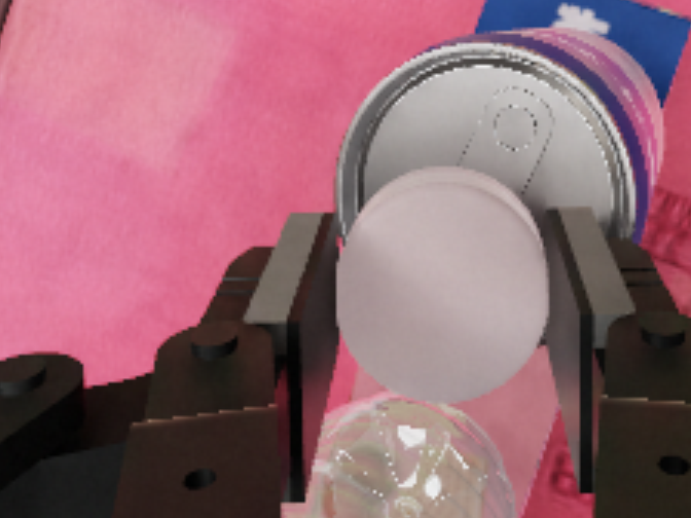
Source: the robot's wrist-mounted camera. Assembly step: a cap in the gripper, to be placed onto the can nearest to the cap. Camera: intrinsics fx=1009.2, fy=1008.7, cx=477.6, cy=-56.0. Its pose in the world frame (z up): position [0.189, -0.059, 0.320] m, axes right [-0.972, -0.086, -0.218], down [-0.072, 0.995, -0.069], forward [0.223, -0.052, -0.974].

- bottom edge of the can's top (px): (482, 327)
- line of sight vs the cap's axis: 15°
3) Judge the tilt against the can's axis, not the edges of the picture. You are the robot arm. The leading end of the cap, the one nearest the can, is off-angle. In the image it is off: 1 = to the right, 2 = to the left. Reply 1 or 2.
2
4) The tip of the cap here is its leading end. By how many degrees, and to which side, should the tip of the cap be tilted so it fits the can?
13° to the right
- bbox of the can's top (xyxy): [360, 64, 612, 325]
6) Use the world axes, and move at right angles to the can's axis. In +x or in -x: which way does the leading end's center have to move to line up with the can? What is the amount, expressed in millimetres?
3.8 mm -x
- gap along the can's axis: 6.7 mm
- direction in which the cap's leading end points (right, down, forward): [-0.01, 0.05, 1.00]
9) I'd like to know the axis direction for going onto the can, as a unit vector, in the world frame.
[0.00, 0.00, -1.00]
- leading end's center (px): (444, 267)
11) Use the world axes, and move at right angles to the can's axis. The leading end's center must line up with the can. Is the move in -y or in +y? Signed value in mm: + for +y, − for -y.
-11.0
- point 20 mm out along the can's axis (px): (453, 218)
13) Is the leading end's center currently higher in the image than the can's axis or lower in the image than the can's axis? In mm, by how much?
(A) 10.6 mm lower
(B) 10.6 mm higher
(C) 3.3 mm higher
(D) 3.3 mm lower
A
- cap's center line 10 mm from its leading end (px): (442, 285)
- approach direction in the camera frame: [0.22, 0.07, 0.97]
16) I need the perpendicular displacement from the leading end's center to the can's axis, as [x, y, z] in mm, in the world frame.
[-3.8, -11.0, 0.0]
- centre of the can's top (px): (482, 194)
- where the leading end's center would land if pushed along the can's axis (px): (454, 257)
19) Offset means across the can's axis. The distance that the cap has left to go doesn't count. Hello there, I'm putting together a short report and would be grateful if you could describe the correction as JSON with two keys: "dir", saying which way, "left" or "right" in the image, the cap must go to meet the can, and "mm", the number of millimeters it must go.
{"dir": "right", "mm": 4.8}
